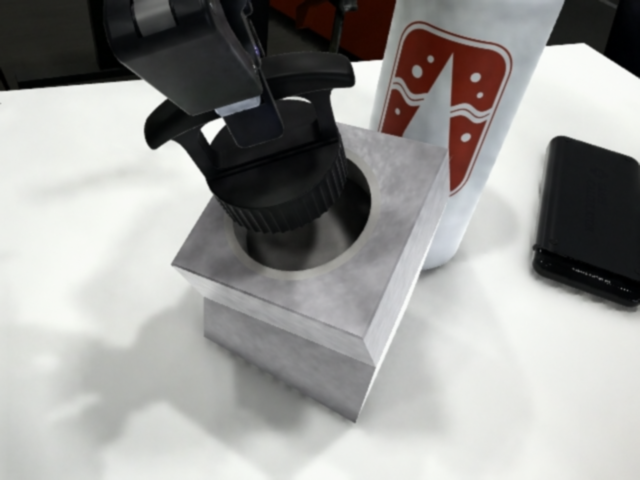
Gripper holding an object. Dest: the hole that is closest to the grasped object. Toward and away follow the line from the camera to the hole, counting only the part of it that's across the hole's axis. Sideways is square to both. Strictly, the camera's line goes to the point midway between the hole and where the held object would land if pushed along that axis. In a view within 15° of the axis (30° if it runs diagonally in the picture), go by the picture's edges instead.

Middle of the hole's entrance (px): (300, 206)
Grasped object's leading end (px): (283, 178)
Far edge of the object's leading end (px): (263, 136)
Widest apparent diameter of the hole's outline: 143 px
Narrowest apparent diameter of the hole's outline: 117 px
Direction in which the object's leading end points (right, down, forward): [0.23, 0.52, 0.82]
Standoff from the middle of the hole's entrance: 3.9 mm
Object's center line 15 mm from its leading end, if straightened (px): (275, 161)
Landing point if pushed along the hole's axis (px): (285, 182)
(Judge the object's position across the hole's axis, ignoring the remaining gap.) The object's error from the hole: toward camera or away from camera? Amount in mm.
Away from camera, 17.5 mm.
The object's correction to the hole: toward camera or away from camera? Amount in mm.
Toward camera, 17.5 mm.
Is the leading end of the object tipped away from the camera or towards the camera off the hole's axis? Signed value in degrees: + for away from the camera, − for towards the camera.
-4
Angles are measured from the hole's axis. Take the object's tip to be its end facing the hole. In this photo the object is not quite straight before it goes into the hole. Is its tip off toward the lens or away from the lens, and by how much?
Toward the lens, 4°
